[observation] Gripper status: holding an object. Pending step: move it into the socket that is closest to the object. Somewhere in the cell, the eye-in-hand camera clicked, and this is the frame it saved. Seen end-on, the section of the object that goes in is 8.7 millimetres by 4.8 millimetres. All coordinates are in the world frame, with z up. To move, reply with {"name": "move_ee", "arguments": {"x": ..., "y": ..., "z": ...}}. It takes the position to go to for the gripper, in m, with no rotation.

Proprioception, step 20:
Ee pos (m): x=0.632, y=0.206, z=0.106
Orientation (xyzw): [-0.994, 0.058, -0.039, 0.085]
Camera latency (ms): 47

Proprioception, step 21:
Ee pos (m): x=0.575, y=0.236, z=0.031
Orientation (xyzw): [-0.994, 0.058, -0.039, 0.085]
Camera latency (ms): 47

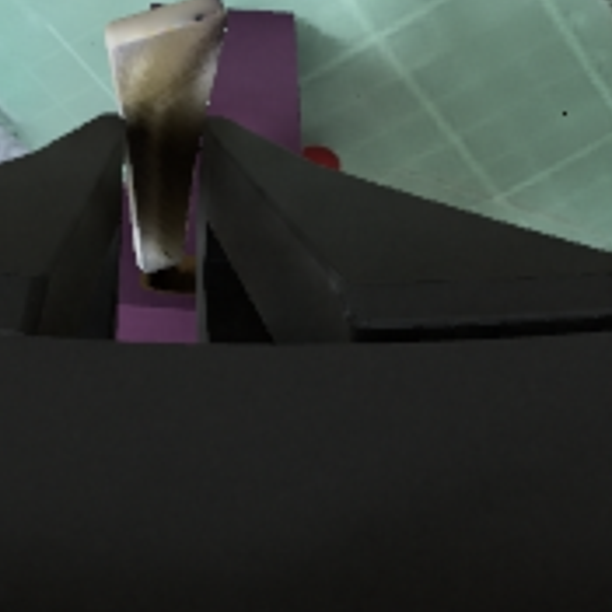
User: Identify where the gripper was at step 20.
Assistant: x=0.632, y=0.206, z=0.106

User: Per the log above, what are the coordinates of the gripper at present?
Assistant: x=0.575, y=0.236, z=0.031

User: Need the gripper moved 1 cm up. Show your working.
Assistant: Now at x=0.575, y=0.236, z=0.031
Move by x=0.000, y=0.000, z=0.010
x: 0.575 + 0.000 = 0.575
y: 0.236 + 0.000 = 0.236
z: 0.031 + 0.010 = 0.041
Answer: {"name": "move_ee", "arguments": {"x": 0.575, "y": 0.236, "z": 0.041}}

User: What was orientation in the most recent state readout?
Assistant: [-0.994, 0.058, -0.039, 0.085]
